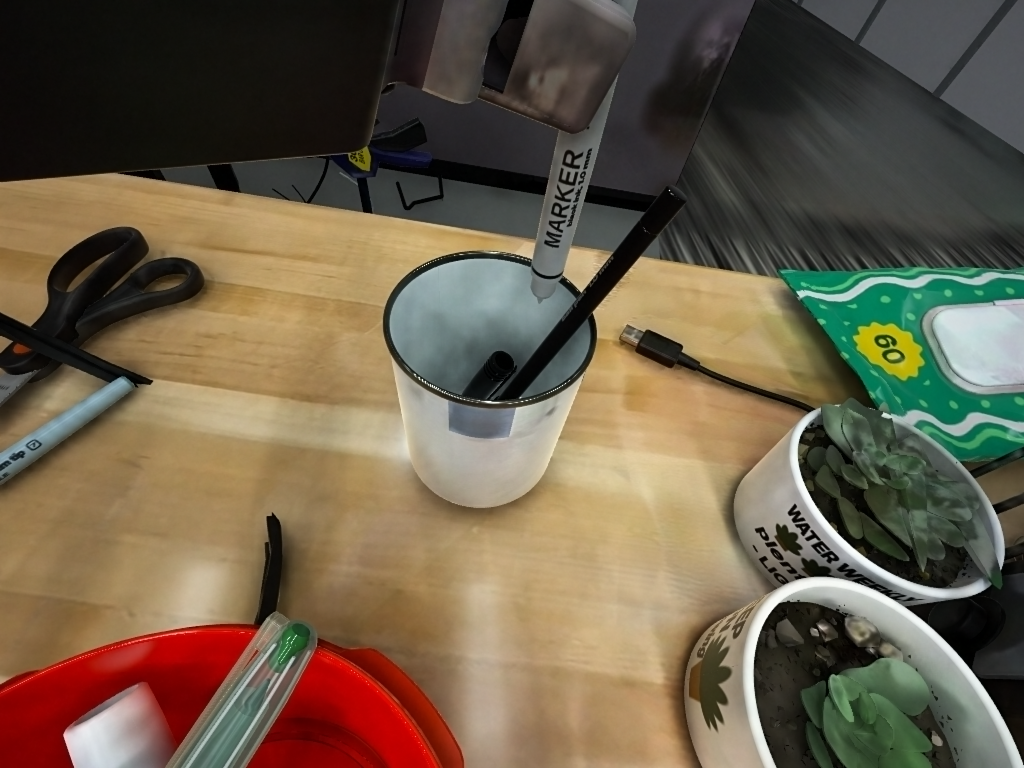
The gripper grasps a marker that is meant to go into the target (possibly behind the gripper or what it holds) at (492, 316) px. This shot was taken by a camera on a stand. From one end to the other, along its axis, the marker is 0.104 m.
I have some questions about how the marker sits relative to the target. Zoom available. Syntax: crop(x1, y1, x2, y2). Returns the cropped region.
crop(280, 130, 740, 590)
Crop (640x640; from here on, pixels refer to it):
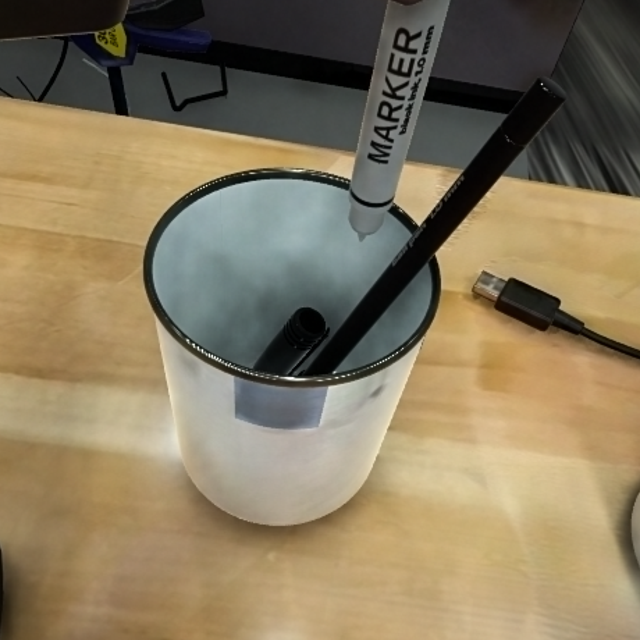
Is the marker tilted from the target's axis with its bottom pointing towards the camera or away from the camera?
away
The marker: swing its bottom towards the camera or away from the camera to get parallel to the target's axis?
towards
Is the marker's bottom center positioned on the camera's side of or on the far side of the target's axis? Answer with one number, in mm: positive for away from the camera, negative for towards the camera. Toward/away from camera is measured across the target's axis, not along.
7.3
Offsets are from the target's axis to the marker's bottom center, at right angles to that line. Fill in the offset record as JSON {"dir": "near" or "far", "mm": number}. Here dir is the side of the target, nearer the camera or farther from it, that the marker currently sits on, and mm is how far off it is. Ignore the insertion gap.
{"dir": "far", "mm": 7.3}
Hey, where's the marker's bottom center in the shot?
(360, 240)
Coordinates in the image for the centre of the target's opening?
(296, 259)
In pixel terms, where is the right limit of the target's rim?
(435, 280)
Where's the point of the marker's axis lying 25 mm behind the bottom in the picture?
(379, 164)
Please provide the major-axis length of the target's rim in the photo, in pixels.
284
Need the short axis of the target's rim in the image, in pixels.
202
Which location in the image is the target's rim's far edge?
(313, 172)
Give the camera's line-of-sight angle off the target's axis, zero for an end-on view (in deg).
45
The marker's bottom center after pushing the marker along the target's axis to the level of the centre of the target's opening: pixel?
(359, 248)
